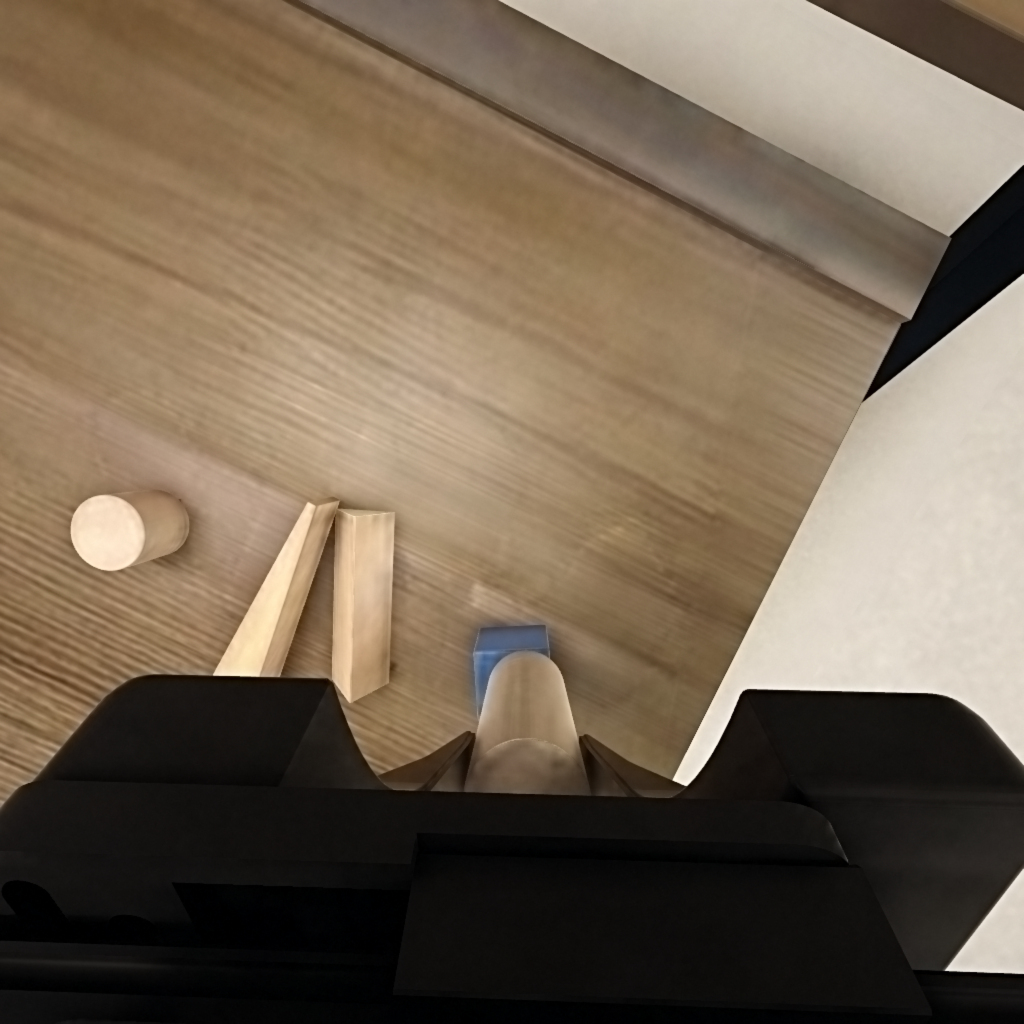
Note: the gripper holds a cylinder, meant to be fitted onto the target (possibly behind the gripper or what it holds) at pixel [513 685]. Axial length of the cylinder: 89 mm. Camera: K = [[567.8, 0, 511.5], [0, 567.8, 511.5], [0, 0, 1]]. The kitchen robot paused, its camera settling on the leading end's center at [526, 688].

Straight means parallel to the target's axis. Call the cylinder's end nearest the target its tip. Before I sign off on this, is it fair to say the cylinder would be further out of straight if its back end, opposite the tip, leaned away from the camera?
No
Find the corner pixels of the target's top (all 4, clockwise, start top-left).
[472, 651], [549, 647], [553, 719], [477, 723]
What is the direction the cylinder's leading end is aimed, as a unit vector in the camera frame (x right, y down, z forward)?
[0.02, 0.02, 1.00]
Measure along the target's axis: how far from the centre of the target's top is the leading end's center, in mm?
2 mm
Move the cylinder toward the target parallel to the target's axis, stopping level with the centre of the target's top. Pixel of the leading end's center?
[526, 686]
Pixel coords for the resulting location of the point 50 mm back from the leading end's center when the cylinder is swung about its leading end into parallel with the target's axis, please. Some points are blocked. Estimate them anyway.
[527, 759]
